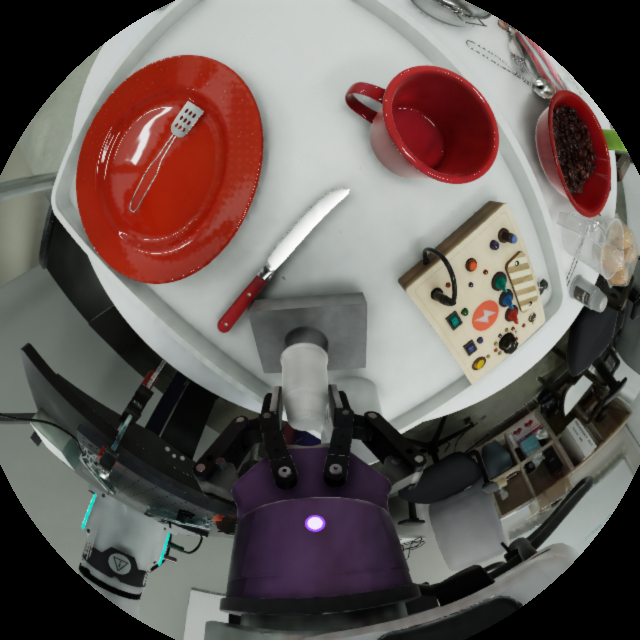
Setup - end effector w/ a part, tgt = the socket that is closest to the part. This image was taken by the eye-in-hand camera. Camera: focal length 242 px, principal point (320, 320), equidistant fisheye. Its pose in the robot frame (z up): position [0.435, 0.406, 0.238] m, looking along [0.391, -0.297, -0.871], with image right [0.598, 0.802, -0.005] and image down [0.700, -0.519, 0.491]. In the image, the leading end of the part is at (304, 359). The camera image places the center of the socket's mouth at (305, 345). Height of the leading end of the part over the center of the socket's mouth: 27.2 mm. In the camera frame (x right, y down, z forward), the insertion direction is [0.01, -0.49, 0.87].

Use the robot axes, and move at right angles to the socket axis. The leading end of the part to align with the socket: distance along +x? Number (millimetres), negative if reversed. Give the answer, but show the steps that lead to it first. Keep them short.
Move right ≈ 0.3 mm, along [0.68, 0.73, 0.00]
Move to the far side ≈ 3.4 mm, along [0.73, -0.68, 0.00]
x: 0.3 × 0.68 + 3.4 × 0.73 = 2.7 mm
So: +2.7
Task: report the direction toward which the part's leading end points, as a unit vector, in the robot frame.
[-0.16, 0.03, -0.99]
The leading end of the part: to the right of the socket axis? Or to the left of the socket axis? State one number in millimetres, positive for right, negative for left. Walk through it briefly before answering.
Leading end at (304, 359), socket at (305, 345)
Gap along the axis ≈ 27.2 mm
Pushed straight in, it lands at (305, 343)
Its miss has a component of 0.3 px left
Scale that way ≈ 0.95 px/mm
Offset = 0.3 / 0.95 = 0.3 mm
So: -0.3
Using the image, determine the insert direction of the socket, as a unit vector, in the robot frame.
[0.00, 0.00, -1.00]
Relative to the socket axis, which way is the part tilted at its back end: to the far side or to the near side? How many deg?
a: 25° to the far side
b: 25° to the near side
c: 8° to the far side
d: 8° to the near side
c
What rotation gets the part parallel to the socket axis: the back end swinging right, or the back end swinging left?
left
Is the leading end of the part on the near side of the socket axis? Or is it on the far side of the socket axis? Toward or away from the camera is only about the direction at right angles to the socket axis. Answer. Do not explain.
near side
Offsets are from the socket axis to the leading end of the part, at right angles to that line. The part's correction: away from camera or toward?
Away from the camera.
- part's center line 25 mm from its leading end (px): (304, 380)
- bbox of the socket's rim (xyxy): [283, 326, 328, 363]
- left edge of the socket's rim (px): (283, 343)
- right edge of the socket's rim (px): (328, 348)
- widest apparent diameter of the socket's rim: 45 px
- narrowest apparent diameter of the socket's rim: 37 px
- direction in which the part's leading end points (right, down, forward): [-0.06, -0.62, 0.79]
